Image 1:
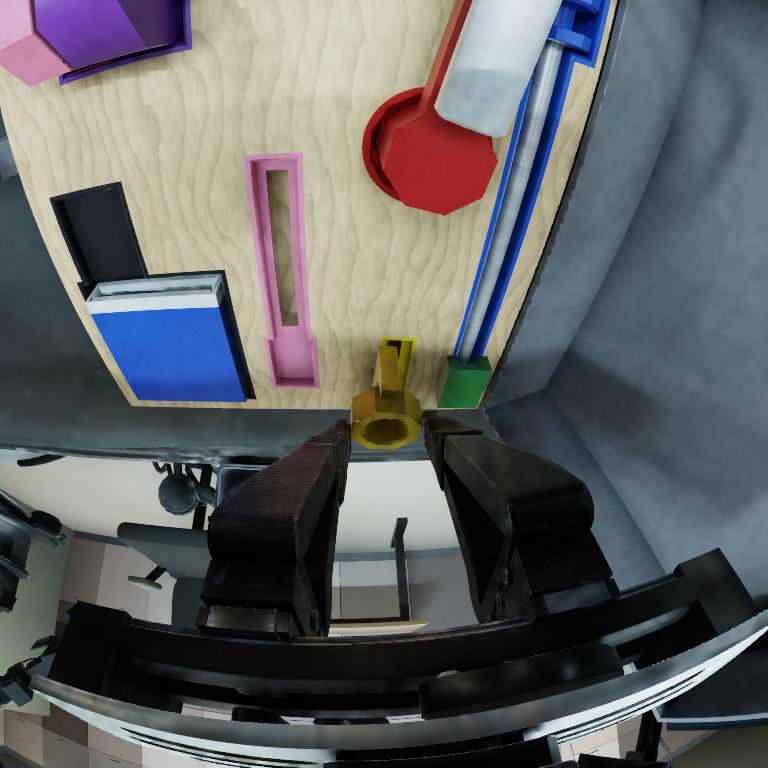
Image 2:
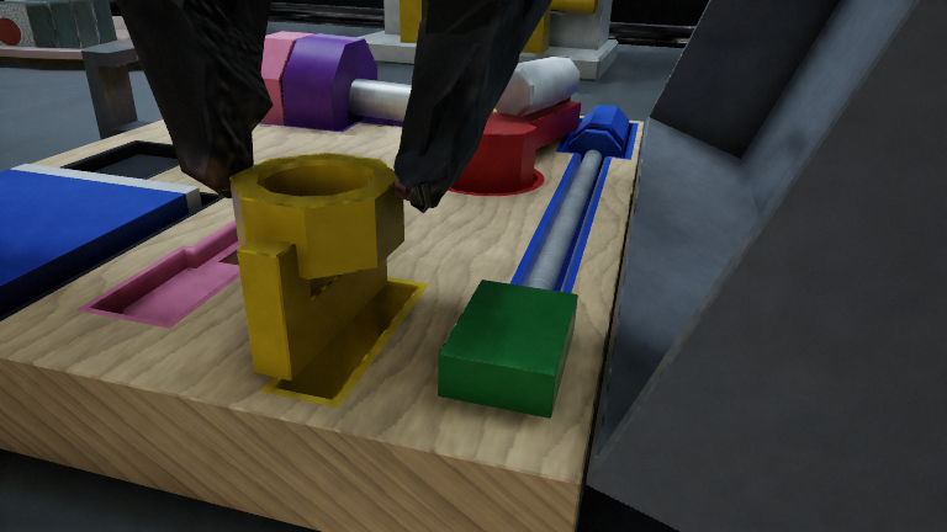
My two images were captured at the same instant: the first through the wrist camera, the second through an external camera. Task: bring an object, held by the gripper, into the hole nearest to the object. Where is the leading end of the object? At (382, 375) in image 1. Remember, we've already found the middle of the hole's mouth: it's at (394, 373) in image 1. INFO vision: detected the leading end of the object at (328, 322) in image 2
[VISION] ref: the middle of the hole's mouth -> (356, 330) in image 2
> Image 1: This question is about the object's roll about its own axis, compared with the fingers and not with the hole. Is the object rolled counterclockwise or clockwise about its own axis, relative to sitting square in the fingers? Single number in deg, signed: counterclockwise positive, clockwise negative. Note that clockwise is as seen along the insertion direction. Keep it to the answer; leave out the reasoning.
-9

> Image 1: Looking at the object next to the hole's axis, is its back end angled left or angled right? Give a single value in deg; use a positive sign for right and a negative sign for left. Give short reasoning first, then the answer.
Leading end at (382, 375)
20 mm back along its center line: (384, 415)
If it were straight, that would be at (385, 415)
The difference has a component of 0.3 px left
At about 2.58 px/mm, that's 0.3 / 2.58 = 0.1 mm
Its back end leans asin(0.1 / 20) = 0° that way
=> 0

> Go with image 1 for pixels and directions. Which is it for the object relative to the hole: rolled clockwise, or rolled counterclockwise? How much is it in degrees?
3° clockwise

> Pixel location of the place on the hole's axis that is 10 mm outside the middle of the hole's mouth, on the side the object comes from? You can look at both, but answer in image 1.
(396, 392)

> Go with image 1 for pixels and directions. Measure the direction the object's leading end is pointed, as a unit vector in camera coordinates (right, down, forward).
[-0.05, -0.78, 0.63]

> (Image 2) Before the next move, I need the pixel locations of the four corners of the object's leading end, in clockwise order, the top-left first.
(253, 373), (357, 277), (388, 283), (291, 382)

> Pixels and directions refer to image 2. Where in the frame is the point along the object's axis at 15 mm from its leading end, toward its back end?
(322, 248)

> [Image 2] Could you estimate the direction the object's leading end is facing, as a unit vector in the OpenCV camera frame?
[-0.03, 0.90, 0.44]

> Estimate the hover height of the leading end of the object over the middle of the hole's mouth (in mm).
0.7

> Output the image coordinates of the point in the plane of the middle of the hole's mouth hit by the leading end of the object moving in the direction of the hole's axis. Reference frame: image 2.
(329, 326)

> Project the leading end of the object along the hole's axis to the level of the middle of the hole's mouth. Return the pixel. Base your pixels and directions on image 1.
(382, 374)
